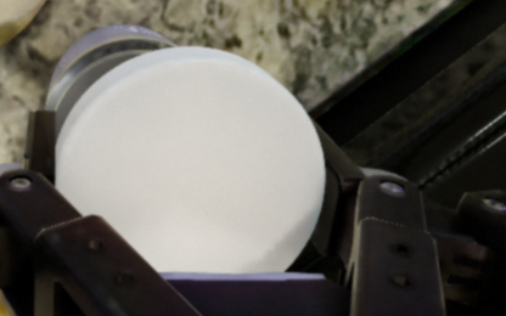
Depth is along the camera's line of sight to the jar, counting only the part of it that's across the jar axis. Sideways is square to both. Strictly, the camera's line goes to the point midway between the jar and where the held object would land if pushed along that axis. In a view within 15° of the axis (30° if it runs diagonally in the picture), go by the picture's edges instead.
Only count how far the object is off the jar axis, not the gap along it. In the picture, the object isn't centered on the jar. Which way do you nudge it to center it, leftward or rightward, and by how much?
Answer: Leftward, 6.0 mm

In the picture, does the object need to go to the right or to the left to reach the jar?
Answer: It needs to go to the left.

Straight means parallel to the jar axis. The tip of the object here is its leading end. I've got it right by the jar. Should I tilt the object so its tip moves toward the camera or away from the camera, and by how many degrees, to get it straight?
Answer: Tip away from the camera, 5°

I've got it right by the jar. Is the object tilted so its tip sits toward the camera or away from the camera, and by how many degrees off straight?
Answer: Tip toward the camera, 5°

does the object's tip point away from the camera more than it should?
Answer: no
